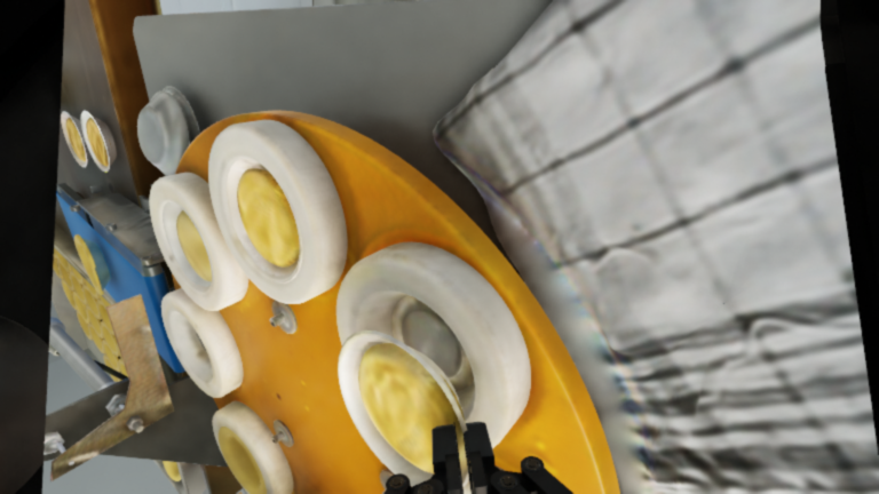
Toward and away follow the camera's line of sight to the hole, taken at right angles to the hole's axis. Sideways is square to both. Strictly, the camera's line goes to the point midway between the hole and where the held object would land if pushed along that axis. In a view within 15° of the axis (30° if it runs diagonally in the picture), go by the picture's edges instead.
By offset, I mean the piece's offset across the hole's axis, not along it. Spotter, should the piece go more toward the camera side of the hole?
No
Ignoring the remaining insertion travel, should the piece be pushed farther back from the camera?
Yes.
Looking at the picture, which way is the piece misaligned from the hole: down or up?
Down
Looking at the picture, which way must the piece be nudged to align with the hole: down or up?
Up
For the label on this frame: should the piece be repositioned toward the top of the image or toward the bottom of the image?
Top
